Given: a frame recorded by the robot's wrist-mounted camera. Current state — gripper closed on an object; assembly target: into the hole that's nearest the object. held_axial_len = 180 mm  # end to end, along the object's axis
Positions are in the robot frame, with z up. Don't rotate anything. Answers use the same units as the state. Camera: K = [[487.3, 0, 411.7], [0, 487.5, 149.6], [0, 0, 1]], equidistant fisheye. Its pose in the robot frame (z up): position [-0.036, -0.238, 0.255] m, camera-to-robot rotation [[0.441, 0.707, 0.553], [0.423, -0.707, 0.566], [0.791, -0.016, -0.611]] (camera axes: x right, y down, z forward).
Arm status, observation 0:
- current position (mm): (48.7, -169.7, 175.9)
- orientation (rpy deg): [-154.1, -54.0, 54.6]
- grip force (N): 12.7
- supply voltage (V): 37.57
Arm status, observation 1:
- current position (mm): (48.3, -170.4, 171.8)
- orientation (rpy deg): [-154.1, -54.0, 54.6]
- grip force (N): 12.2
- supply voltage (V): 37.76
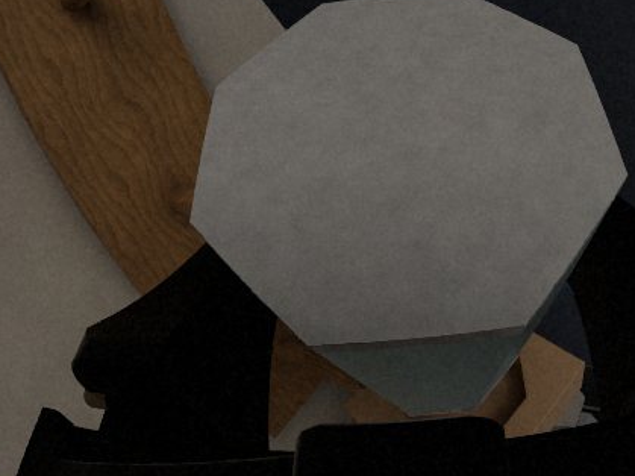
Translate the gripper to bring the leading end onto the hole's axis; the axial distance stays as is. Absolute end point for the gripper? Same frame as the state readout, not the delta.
(48.2, -170.3, 171.2)
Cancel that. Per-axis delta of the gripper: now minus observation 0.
(-0.4, -0.7, -4.1)
